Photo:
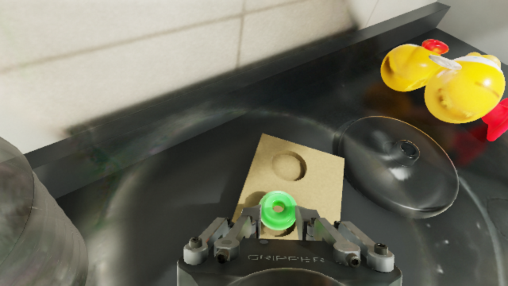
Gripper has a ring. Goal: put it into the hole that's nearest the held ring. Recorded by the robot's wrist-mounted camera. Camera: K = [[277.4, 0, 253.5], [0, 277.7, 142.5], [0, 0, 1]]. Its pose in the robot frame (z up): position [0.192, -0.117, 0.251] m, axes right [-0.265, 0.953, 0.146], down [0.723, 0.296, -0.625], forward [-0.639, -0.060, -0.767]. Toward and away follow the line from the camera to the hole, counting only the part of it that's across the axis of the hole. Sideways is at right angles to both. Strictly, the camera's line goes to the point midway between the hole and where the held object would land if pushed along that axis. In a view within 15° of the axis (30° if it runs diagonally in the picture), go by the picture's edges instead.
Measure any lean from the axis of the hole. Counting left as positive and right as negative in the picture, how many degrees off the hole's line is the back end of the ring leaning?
6°

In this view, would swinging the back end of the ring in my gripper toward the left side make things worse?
Yes

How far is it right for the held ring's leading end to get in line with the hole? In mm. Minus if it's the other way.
0.9

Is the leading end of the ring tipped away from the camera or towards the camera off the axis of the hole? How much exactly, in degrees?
away, 11 deg

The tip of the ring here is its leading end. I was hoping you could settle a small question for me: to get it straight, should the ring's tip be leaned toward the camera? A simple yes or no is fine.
Yes

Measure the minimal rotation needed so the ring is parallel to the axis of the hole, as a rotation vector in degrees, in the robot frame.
[-8, -10, 0]

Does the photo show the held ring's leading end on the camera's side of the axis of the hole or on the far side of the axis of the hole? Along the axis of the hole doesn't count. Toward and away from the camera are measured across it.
camera's side

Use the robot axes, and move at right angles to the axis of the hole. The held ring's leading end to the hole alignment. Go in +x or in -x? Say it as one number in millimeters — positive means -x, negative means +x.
2.6
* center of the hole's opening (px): (276, 215)
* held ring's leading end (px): (277, 211)
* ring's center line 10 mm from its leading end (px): (278, 207)
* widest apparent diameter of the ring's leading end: 39 px
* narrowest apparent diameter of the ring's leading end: 37 px
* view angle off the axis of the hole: 28 deg
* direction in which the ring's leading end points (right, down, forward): [0.04, 0.53, 0.85]
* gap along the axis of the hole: 13.1 mm
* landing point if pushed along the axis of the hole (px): (274, 217)
